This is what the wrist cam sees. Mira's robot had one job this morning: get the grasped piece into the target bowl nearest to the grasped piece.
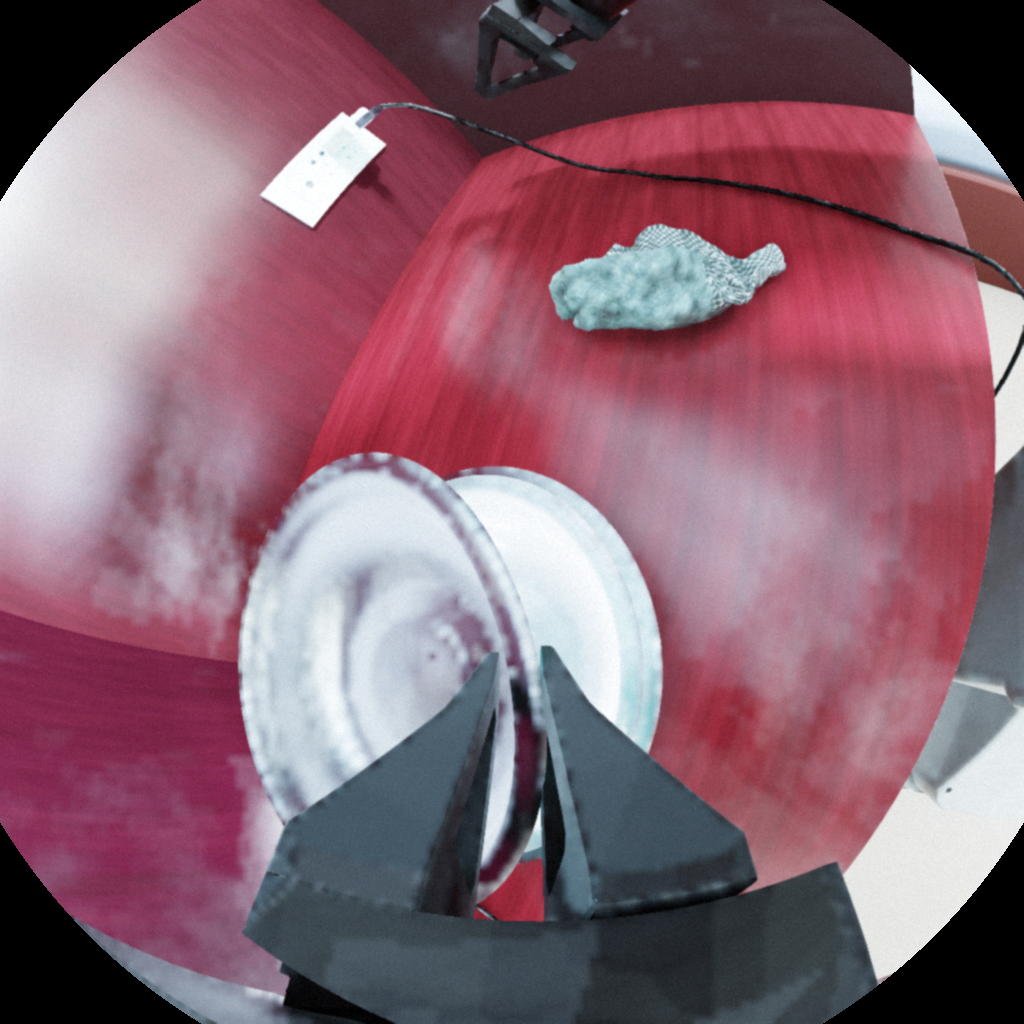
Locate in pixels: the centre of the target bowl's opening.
(439, 666)
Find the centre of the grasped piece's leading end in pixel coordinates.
(413, 683)
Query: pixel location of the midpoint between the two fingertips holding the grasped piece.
(519, 665)
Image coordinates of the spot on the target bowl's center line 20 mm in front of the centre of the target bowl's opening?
(405, 665)
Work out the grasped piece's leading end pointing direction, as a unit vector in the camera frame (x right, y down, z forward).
[0.53, 0.22, 0.82]
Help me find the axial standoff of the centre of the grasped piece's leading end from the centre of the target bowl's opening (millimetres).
7.8 mm
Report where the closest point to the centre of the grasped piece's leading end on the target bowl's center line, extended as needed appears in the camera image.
(426, 665)
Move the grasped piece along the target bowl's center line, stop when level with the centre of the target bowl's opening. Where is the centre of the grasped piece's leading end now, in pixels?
(426, 683)
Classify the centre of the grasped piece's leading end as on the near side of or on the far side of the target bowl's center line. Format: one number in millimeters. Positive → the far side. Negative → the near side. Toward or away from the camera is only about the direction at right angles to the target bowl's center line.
8.4
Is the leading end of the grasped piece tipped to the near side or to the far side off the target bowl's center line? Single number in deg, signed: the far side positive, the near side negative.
0.6
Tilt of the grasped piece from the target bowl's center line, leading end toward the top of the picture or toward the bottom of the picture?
up
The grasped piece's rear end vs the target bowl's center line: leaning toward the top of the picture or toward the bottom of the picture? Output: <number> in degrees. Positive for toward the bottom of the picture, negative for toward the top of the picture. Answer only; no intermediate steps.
4.4
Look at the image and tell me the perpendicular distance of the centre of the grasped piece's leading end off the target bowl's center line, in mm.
11.4 mm
